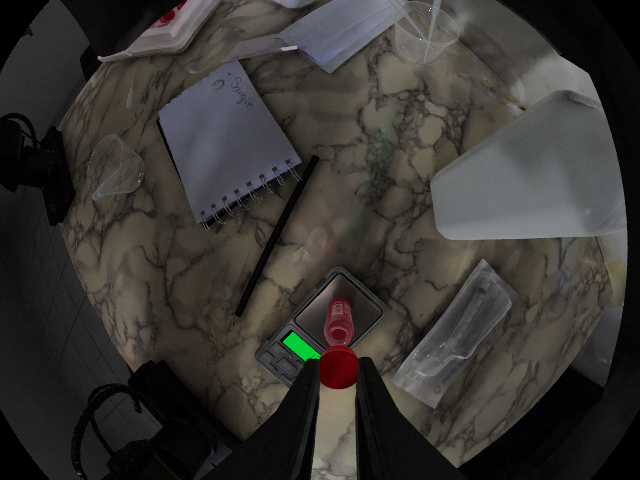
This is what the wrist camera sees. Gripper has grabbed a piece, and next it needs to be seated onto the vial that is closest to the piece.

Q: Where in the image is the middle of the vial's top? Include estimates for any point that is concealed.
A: [338, 336]
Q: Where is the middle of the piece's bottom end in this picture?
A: [338, 361]
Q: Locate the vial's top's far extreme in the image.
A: [338, 348]
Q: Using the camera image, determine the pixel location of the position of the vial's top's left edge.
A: [325, 336]
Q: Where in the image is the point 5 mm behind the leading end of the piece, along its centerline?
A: [338, 366]
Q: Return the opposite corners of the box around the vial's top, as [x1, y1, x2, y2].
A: [325, 324, 352, 348]
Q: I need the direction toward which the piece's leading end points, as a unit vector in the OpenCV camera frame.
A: [0.08, 0.02, 1.00]
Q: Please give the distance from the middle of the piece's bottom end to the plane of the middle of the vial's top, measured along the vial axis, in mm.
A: 41
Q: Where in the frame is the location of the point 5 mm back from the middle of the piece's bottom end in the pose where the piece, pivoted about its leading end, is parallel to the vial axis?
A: [338, 367]
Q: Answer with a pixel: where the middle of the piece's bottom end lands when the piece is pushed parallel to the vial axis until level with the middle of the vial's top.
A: [338, 328]
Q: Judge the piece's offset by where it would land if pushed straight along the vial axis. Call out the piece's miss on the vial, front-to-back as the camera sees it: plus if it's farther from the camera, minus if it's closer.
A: -5 mm
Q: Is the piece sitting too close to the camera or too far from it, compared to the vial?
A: Too close
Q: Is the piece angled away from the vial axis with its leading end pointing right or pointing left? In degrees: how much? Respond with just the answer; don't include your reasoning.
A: 0 deg
